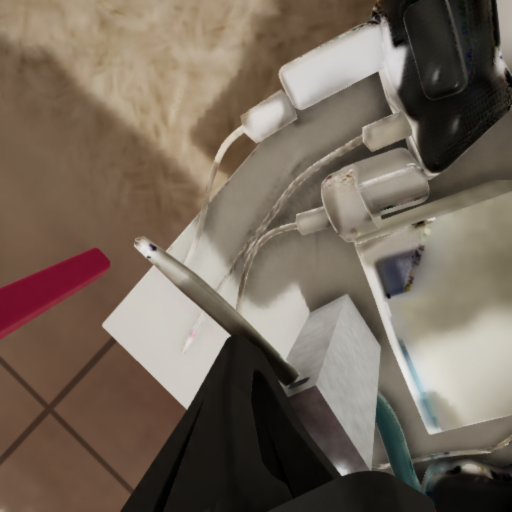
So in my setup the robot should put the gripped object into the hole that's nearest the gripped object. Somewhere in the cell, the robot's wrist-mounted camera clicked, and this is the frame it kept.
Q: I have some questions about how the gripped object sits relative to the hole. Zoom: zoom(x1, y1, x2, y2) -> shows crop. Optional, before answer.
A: zoom(240, 300, 340, 400)
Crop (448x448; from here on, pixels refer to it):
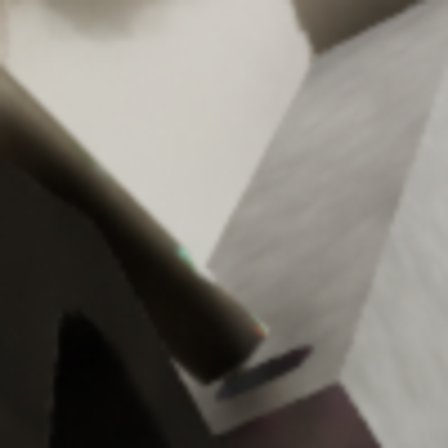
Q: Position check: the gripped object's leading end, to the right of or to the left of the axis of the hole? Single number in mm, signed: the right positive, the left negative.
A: -1.0
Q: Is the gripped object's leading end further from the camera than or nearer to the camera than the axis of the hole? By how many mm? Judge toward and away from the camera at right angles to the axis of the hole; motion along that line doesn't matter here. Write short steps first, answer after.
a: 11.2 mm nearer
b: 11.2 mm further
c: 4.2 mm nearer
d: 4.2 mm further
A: Leading end at [242, 365], hole at [263, 373]
Gap along the axis ≈ 0.1 mm
Pushed straight in, it lands at [243, 365]
Its miss has a component of 17.2 px further from the camera
Scale that way ≈ 4.1 px/mm
Offset = 17.2 / 4.1 = 4.2 mm
Answer: d
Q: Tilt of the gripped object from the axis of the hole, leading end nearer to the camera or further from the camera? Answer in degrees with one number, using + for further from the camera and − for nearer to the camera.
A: 0
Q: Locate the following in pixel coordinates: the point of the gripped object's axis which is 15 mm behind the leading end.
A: [108, 242]
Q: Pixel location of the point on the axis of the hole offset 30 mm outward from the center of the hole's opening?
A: [60, 55]
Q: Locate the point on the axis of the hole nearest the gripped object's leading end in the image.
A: [262, 372]
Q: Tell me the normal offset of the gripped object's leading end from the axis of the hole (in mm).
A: 4.3
